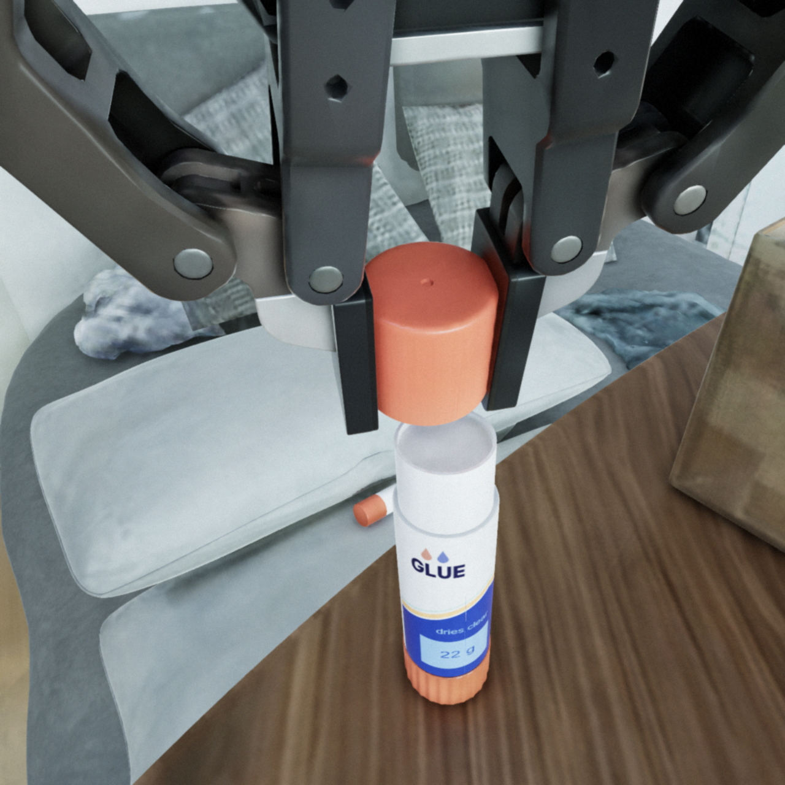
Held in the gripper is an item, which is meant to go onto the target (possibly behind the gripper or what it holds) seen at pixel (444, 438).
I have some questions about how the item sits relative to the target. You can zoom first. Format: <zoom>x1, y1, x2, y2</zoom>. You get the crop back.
<zoom>200, 180, 560, 540</zoom>
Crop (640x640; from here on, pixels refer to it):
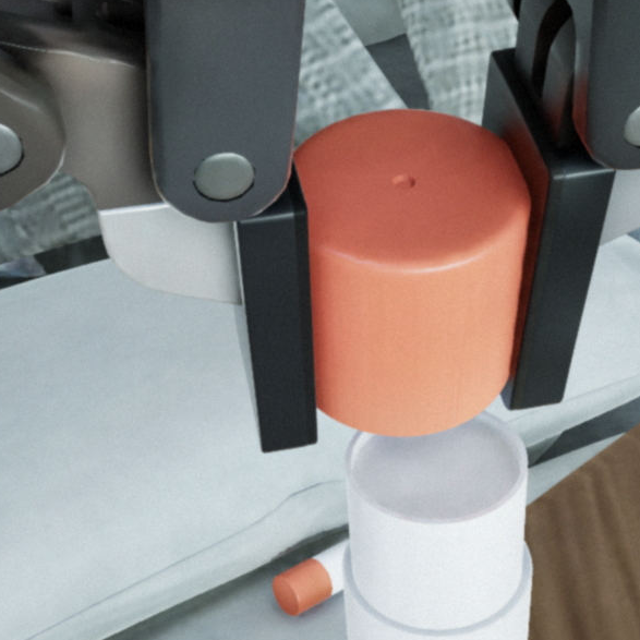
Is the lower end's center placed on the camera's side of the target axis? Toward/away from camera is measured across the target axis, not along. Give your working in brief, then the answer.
Lower end at [400, 350], target at [435, 458]
Gap along the axis ≈ 14.6 mm
Pushed straight on, it lands at [402, 441]
Its miss has a component of 17.3 px away from the camera
Scale that way ≈ 5.24 px/mm
Offset = 17.3 / 5.24 = 3.3 mm
Answer: no
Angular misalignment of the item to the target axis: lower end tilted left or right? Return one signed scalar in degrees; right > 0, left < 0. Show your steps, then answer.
Lower end at [400, 350]
20 mm back along its center line: [403, 224]
If it were straight, that would be at [396, 203]
The difference has a component of 6.6 px right
At about 9.26 px/mm, that's 6.6 / 9.26 = 0.7 mm
Its rear end leans asin(0.7 / 20) = 2° that way, so its lower end points left
Answer: -2
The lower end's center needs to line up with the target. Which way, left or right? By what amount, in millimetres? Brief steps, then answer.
Lower end at [400, 350], target at [435, 458]
Gap along the axis ≈ 14.6 mm
Pushed straight on, it lands at [402, 441]
Its miss has a component of 32.4 px left
Scale that way ≈ 7.87 px/mm
Offset = 32.4 / 7.87 = 4.1 mm
Answer: 4.1 mm right
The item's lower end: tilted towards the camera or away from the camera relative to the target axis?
away
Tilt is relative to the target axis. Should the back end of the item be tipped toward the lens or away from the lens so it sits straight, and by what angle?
Away from the lens, 11°
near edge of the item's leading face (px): [399, 438]
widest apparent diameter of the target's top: 183 px
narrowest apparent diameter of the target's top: 123 px
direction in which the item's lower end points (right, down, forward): [0.03, 0.66, 0.75]
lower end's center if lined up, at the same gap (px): [435, 366]
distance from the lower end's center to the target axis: 5.3 mm
